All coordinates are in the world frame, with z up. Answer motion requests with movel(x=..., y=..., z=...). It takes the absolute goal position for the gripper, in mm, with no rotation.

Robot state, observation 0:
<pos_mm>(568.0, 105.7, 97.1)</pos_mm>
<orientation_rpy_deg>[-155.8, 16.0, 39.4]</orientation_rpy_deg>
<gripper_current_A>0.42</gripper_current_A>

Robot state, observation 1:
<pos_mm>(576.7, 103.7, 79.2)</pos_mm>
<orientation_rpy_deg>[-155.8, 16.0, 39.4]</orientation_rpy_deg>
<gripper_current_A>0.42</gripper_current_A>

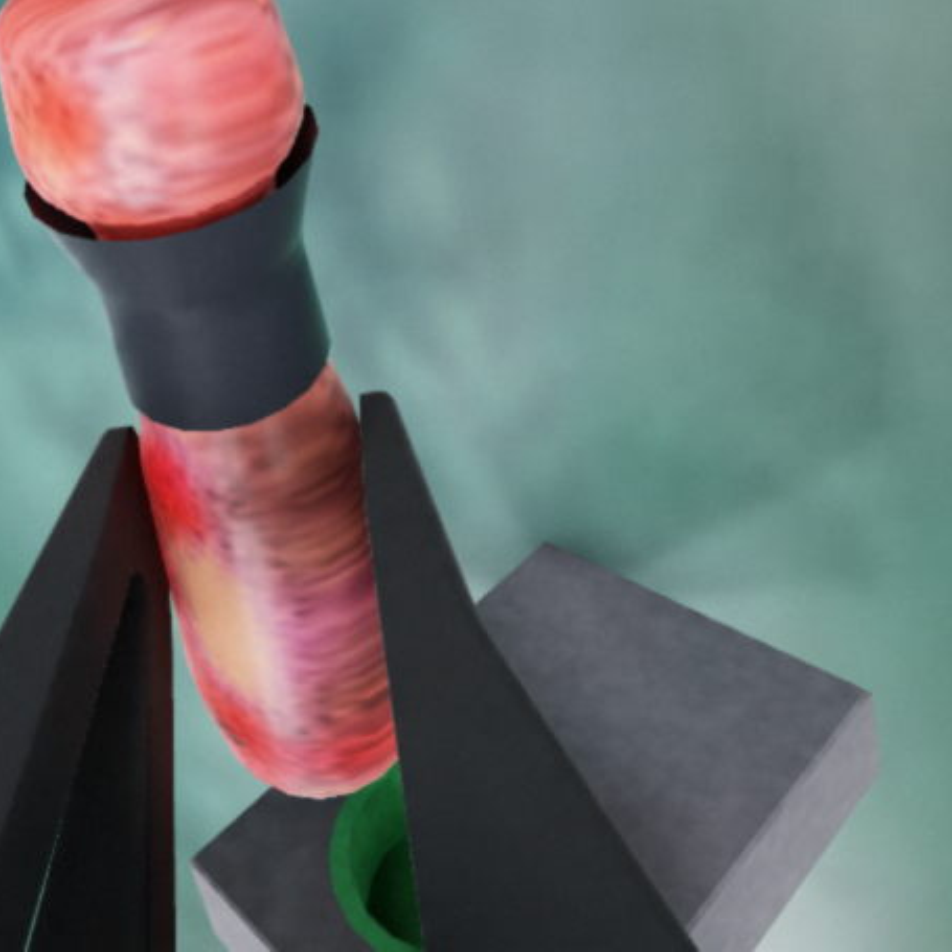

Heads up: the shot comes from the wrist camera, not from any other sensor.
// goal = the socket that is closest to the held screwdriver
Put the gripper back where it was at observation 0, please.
movel(x=568.0, y=105.7, z=97.1)

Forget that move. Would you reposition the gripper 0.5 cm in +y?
movel(x=576.7, y=108.7, z=79.2)
